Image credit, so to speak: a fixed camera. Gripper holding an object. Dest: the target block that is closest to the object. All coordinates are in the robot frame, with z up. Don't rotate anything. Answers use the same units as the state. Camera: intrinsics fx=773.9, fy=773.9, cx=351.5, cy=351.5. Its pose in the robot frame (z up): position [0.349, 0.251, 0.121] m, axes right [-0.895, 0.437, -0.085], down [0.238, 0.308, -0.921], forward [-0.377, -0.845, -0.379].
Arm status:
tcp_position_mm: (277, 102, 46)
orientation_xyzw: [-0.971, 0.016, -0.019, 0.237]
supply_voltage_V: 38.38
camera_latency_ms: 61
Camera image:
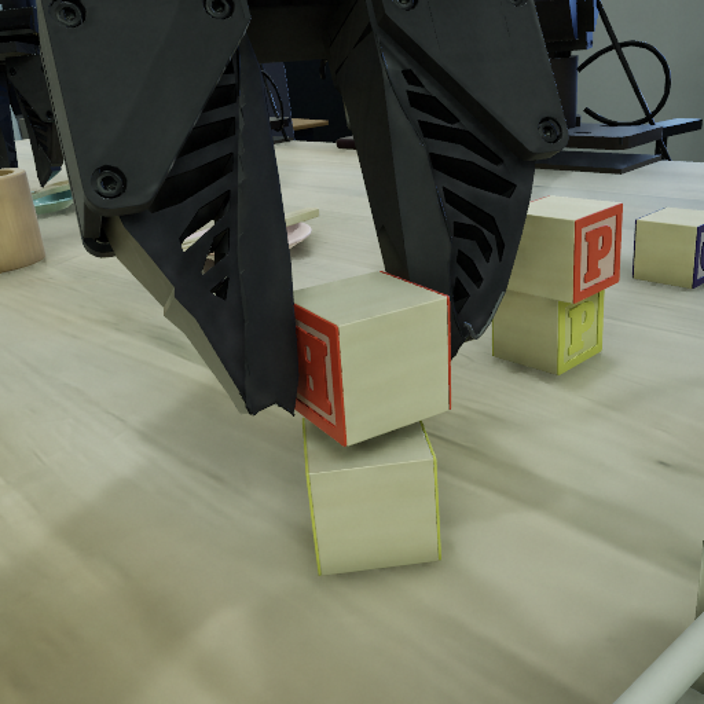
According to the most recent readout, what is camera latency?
61 ms
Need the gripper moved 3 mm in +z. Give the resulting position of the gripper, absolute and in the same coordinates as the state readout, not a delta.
(277, 102, 49)
